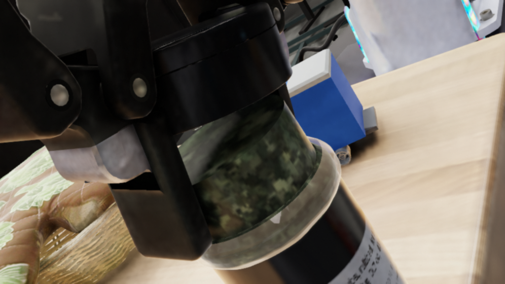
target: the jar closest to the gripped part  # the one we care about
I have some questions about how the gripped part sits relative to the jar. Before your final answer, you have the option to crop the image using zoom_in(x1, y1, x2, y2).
zoom_in(90, 34, 340, 284)
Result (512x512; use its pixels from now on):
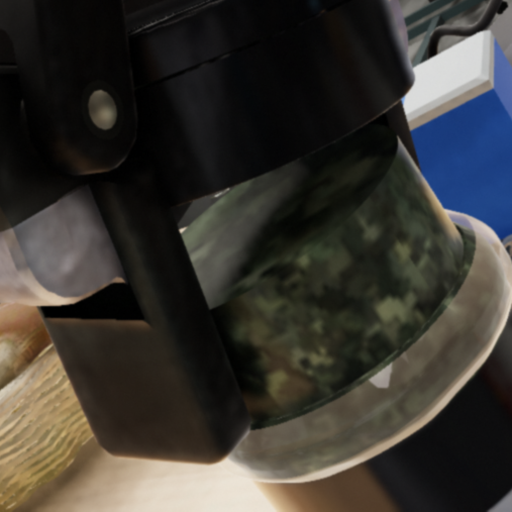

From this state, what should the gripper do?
Swing the gripped part's rear end 12.8° left and 2.8° closer to the camera, pivoting on its lower end. Move the gripped part 2.8 mm left and 2.3 mm closer to the camera. Then slide it straight on.
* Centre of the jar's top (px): (264, 217)
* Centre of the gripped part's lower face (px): (237, 142)
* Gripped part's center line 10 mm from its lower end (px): (209, 71)
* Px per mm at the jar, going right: 7.5
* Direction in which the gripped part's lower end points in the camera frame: [0.35, 0.90, 0.28]
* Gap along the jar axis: 9.8 mm
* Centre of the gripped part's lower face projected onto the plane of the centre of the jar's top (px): (278, 200)
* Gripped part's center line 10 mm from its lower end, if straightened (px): (194, 80)
